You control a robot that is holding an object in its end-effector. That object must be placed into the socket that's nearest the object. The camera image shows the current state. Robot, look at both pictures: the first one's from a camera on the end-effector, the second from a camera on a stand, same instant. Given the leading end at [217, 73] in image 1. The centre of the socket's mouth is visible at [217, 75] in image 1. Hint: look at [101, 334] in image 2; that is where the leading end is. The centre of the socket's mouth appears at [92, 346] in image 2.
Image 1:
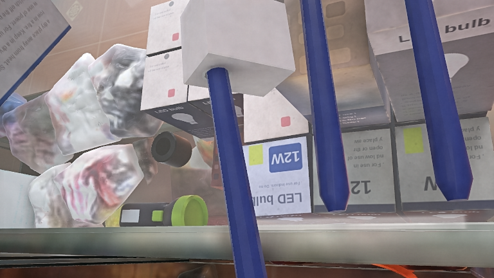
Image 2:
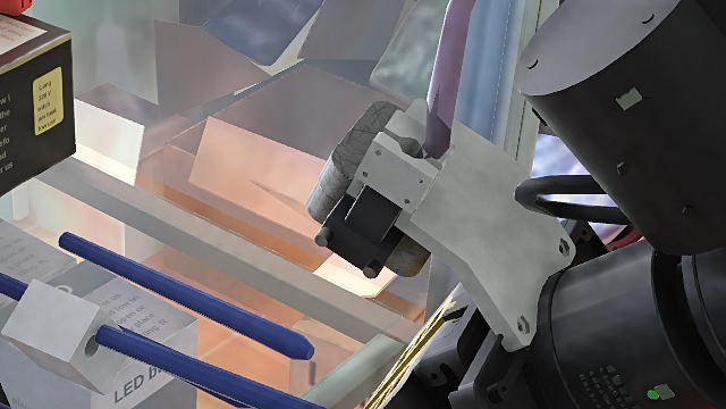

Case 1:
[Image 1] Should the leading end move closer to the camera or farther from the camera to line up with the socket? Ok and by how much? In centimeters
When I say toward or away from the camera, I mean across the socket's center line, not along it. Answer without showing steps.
farther, 0.55 cm
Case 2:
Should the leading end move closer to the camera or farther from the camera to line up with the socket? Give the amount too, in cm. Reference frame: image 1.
farther, 0.55 cm
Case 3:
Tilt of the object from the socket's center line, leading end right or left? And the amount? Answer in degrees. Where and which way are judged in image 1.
left, 4 deg
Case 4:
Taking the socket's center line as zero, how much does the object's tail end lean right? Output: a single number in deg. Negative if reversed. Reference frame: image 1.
4
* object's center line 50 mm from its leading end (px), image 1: [240, 209]
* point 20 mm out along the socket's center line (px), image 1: [221, 124]
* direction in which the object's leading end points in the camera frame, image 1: [-0.17, -0.93, 0.33]
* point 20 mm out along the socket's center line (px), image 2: [135, 364]
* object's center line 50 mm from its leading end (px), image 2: [217, 380]
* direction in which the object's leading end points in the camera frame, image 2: [-0.90, -0.31, 0.30]
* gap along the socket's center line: 0.22 cm
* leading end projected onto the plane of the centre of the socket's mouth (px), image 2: [96, 332]
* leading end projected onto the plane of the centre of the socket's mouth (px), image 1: [216, 67]
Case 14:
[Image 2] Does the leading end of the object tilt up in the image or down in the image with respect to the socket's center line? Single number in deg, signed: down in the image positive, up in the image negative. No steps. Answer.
1
